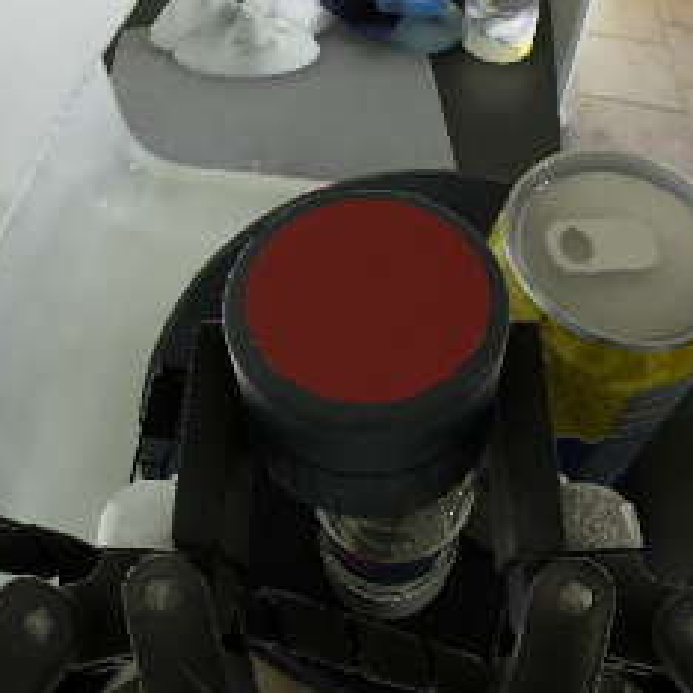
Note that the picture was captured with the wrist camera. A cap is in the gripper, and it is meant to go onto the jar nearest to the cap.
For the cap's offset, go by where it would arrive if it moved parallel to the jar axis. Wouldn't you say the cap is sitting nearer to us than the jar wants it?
Yes
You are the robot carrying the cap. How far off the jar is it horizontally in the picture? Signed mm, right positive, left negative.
-5 mm
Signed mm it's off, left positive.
5 mm
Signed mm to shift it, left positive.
-5 mm
